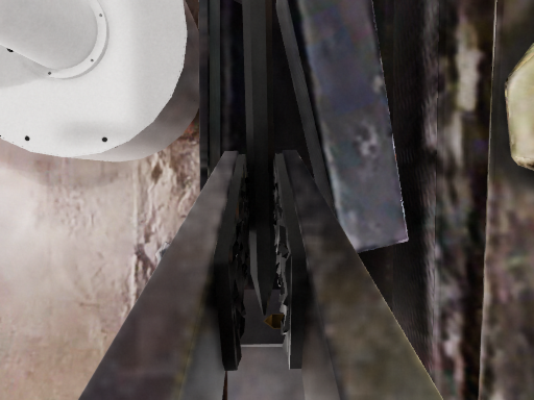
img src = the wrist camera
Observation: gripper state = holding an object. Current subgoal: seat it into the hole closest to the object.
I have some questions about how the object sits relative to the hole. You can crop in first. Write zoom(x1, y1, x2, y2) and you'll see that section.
zoom(180, 200, 350, 370)
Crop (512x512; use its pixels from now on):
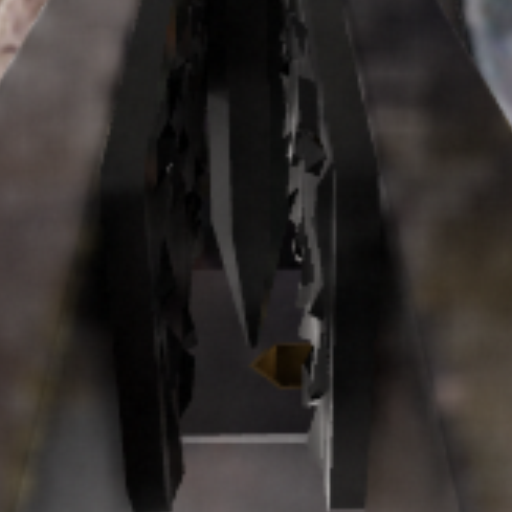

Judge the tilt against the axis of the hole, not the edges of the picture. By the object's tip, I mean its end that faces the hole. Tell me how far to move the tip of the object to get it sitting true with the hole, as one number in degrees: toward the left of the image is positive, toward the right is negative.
2°

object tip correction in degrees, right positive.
-2

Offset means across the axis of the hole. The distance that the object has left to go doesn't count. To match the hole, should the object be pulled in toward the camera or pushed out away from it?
Pushed out

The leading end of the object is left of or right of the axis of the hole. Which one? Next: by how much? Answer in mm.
5.3 mm left

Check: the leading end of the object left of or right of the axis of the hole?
Left

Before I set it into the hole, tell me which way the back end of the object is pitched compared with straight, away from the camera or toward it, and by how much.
Toward the camera by 6°

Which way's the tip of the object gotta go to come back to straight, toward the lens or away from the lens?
Toward

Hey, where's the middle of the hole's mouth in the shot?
(302, 364)

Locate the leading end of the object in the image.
(253, 346)

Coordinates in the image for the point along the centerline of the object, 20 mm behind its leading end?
(248, 163)

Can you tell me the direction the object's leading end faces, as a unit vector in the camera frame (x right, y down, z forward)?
[0.02, 0.98, 0.18]

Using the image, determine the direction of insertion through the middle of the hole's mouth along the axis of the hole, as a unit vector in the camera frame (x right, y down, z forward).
[-0.02, 1.00, 0.08]

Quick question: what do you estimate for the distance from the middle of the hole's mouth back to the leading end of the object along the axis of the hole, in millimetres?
3.3

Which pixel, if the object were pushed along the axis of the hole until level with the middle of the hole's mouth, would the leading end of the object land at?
(252, 376)

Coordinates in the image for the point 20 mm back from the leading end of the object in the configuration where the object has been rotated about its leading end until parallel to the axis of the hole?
(255, 157)
